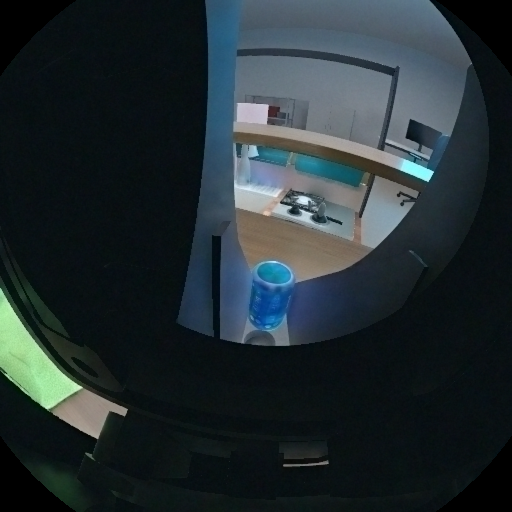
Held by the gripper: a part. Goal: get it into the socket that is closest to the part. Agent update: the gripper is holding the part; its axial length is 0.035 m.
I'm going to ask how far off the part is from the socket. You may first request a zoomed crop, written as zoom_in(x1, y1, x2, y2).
zoom_in(220, 250, 340, 370)
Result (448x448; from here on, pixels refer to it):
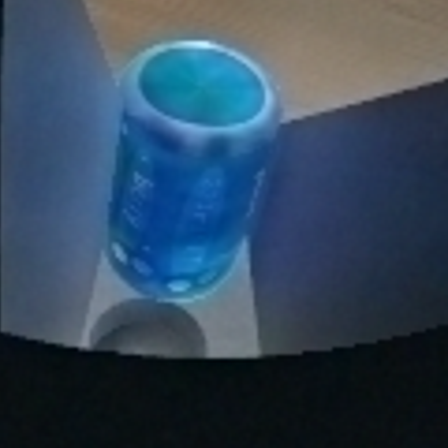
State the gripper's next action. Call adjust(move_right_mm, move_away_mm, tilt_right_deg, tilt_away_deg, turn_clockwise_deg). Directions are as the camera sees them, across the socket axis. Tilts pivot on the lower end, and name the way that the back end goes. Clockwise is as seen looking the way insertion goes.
adjust(-0.2, -0.4, -1, -4, 0)
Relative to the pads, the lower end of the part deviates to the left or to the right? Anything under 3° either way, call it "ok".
ok
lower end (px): [168, 251]
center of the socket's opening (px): [148, 349]
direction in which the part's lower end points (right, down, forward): [-0.11, 0.80, 0.59]
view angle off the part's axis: 38°
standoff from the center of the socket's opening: 0.0344 m
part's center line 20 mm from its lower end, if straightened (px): [182, 172]
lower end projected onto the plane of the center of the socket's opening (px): [149, 348]
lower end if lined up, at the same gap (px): [166, 253]
